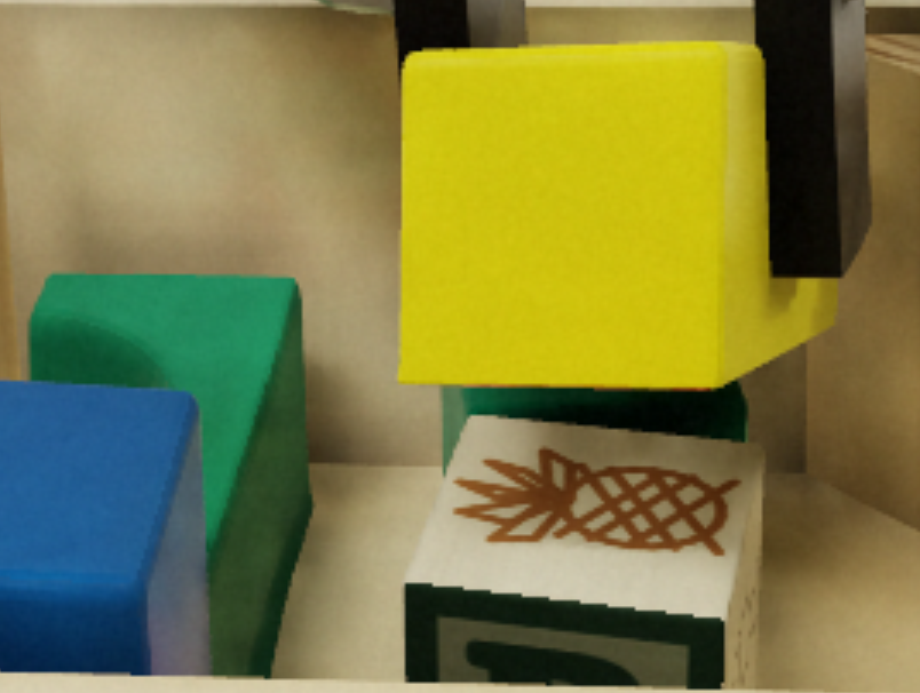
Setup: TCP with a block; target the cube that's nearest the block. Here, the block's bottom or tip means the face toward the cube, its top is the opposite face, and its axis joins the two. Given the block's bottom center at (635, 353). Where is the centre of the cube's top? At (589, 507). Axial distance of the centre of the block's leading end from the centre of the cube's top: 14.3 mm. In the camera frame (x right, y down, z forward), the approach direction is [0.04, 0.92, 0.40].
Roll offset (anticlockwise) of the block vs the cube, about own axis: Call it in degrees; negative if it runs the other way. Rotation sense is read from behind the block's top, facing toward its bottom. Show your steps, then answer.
Across its bottom, its midline runs from (487, 352) to (787, 355)
Matched to the cube, that would run from (485, 352) to (789, 354)
So it's rolled about 3° clockwise
Answer: -3
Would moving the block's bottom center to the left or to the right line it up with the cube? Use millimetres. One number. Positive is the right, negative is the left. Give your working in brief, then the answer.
Bottom at (635, 353), cube at (589, 507)
Gap along the axis ≈ 14.3 mm
Pushed straight on, it lands at (635, 482)
Its miss has a component of 45.9 px to the right
Scale that way ≈ 10.44 px/mm
Offset = 45.9 / 10.44 = 4.4 mm
Answer: -4.4
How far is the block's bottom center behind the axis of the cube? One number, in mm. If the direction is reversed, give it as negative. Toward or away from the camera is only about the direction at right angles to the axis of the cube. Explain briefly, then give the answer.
Bottom at (635, 353), cube at (589, 507)
Gap along the axis ≈ 14.3 mm
Pushed straight on, it lands at (635, 482)
Its miss has a component of 25.2 px away from the viewer
Scale that way ≈ 5.7 px/mm
Offset = 25.2 / 5.7 = 4.4 mm
Answer: 4.4
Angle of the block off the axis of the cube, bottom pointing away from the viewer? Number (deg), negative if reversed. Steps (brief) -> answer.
If it were straight, the block would be seen about 60° from end-on
It's seen about 84° from end-on
Its top leans 84 - 60 = 24° away from the viewer, so its bottom points toward the viewer
Answer: -24
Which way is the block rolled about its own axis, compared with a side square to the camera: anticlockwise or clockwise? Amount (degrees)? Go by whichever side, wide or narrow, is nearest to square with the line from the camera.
Clockwise, 13°
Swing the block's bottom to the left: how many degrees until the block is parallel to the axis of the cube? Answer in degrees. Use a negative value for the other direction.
1
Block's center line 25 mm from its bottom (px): (629, 90)
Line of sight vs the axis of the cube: 57°
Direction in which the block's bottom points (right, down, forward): [0.02, 1.00, -0.01]
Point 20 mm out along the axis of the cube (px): (588, 323)
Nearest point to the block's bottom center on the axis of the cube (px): (588, 377)
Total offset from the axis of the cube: 6.2 mm
